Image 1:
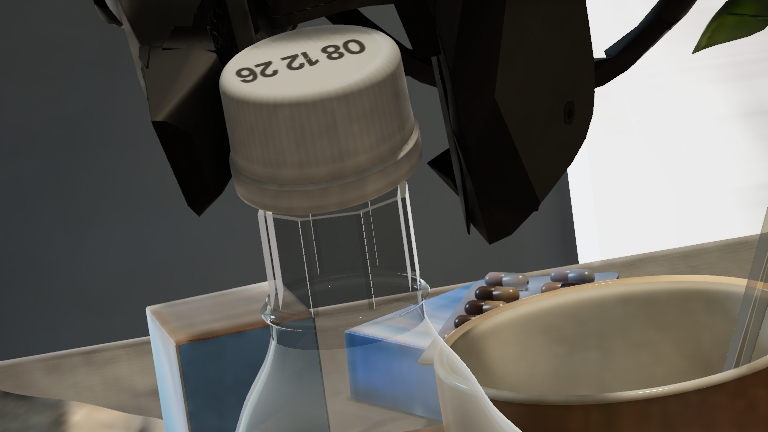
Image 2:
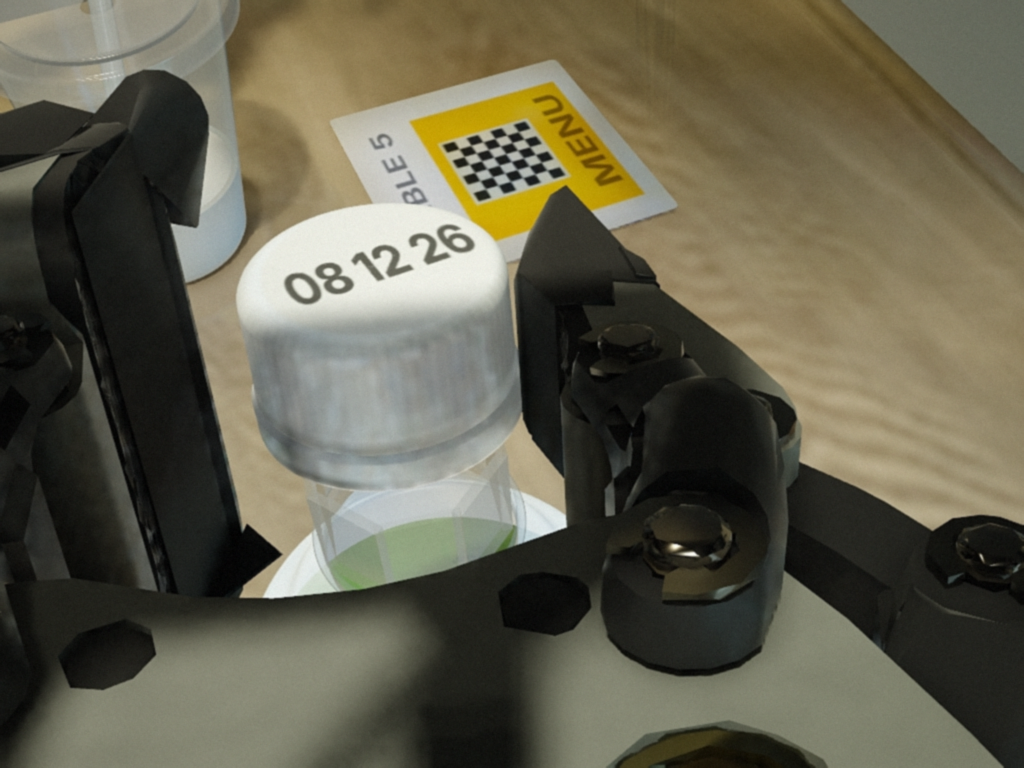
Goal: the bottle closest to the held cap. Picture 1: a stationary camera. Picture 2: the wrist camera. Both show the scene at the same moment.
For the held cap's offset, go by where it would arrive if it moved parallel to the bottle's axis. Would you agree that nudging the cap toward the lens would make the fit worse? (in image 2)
No
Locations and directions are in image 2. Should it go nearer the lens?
Yes
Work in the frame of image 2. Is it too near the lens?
No
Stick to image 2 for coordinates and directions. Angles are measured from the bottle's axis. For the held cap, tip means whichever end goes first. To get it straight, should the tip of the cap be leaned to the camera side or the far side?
Lean it 11° to the far side.
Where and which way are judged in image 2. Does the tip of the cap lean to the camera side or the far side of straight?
It leans to the camera side, by 11°.
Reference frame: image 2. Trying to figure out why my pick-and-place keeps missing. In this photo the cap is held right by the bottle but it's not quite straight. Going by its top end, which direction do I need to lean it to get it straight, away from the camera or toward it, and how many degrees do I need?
Toward the camera, 11°
